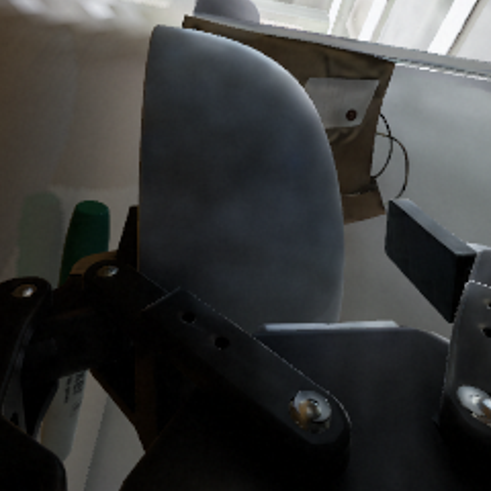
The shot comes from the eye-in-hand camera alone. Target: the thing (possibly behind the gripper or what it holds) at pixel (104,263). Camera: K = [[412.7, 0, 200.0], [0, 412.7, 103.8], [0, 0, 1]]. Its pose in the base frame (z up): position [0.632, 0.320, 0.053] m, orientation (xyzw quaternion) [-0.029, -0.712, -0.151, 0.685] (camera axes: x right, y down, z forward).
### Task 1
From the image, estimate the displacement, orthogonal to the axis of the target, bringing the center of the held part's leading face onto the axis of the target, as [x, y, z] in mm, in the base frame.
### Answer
[8.7, 23.5, 0.0]

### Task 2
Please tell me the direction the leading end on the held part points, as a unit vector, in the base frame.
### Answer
[0.09, 0.17, -0.98]

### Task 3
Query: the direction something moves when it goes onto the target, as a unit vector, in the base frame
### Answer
[0.00, 0.00, -1.00]

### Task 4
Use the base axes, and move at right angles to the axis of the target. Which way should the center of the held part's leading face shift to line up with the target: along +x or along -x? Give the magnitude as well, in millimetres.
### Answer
8.7 mm +x

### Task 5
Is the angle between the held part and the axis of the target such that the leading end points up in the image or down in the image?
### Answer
down

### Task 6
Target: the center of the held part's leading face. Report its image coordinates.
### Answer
x=159, y=216

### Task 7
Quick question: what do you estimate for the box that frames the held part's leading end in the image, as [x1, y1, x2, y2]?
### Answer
[134, 25, 168, 465]

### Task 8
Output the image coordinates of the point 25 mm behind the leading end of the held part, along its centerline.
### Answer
x=213, y=215

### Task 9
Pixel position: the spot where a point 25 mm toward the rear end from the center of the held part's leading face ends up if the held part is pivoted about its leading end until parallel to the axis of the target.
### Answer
x=212, y=226

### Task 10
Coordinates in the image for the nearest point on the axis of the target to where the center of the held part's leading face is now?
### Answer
x=149, y=271

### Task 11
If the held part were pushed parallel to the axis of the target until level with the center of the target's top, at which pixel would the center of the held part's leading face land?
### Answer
x=115, y=208
